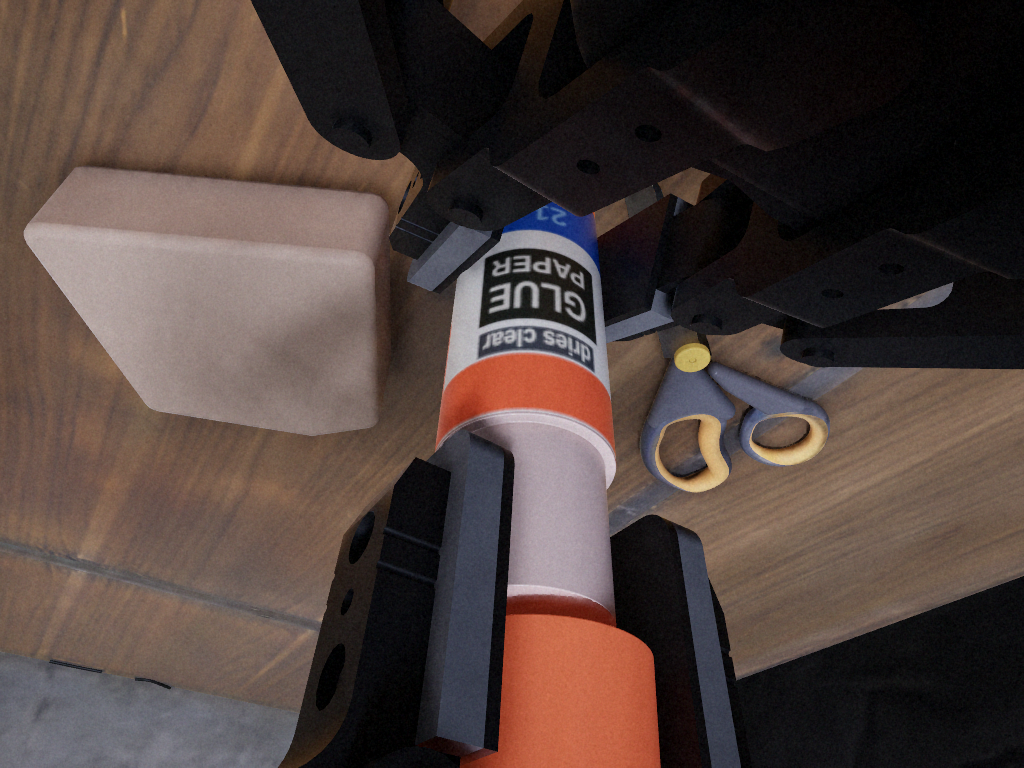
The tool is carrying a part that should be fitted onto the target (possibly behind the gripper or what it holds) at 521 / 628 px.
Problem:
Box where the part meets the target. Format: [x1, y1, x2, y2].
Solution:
[370, 408, 730, 768]
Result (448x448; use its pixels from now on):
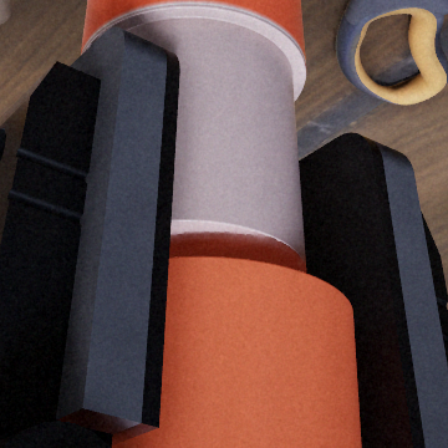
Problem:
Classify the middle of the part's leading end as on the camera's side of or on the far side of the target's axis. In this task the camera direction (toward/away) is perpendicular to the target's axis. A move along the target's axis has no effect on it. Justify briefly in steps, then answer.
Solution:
Leading end at (217, 310), target at (188, 274)
Gap along the axis ≈ 2.8 mm
Pushed straight on, it lands at (217, 283)
Its miss has a component of 8.8 px away from the camera
Scale that way ≈ 3.92 px/mm
Offset = 8.8 / 3.92 = 2.2 mm
So: far side
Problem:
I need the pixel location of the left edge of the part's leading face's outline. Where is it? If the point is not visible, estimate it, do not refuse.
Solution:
(84, 302)
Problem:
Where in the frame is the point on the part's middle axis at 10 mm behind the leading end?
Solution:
(213, 418)
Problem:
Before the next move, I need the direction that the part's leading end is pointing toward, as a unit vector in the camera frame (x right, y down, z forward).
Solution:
[0.06, -0.75, 0.66]
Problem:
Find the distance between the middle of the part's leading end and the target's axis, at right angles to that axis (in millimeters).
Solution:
3.7 mm
